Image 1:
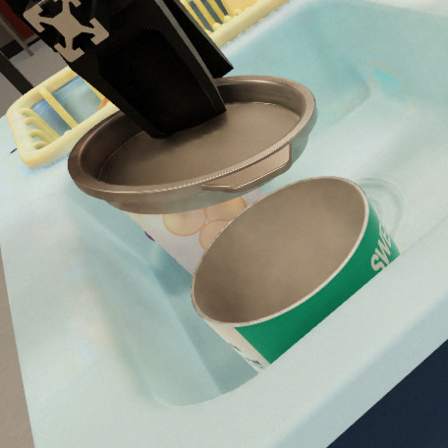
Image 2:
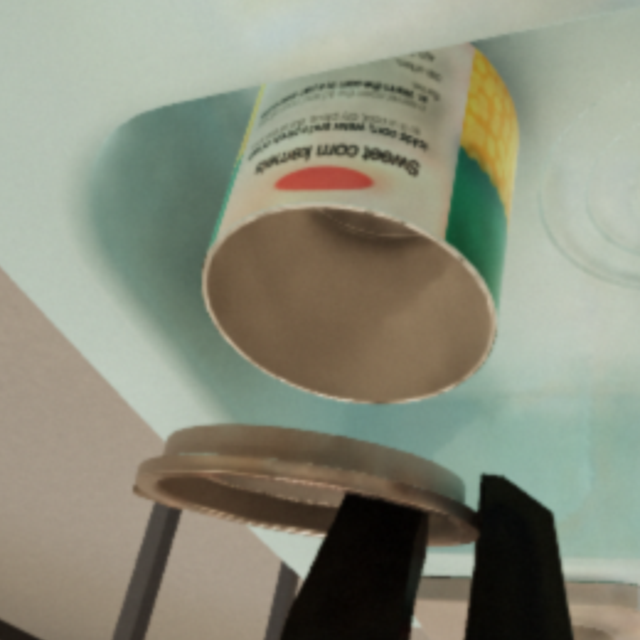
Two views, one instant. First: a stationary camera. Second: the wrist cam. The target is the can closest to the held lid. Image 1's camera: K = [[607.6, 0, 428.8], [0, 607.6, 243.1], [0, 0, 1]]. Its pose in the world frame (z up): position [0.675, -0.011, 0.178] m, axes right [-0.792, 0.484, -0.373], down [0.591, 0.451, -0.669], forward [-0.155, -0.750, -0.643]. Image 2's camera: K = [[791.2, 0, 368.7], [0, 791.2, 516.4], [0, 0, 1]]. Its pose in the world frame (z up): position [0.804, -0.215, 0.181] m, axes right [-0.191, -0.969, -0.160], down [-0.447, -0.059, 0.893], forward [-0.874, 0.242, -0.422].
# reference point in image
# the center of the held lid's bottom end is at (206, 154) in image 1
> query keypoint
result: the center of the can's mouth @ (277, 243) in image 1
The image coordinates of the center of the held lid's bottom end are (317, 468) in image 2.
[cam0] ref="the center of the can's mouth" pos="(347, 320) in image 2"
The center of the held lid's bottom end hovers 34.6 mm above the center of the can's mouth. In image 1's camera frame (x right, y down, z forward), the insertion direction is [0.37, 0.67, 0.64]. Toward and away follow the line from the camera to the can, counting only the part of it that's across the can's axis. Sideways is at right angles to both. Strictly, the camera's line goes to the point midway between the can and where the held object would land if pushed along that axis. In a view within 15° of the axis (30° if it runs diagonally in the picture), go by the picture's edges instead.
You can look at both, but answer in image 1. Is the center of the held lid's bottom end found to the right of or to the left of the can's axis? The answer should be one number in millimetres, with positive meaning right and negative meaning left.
0.0

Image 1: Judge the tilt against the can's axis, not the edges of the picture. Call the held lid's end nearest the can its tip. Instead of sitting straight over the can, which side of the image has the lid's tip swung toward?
Left

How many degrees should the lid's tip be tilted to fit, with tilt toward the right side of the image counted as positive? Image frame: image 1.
16°

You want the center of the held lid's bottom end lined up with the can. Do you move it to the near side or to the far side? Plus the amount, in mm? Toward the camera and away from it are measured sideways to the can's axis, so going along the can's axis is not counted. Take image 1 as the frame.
Near side, 0.4 mm
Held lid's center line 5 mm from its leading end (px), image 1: (200, 138)
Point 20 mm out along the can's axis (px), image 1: (239, 195)
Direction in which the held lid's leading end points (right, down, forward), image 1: [0.12, 0.78, 0.61]
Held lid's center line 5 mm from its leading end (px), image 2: (313, 495)
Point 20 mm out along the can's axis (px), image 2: (329, 402)
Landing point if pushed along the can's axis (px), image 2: (349, 320)
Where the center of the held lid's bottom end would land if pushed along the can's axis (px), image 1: (277, 243)
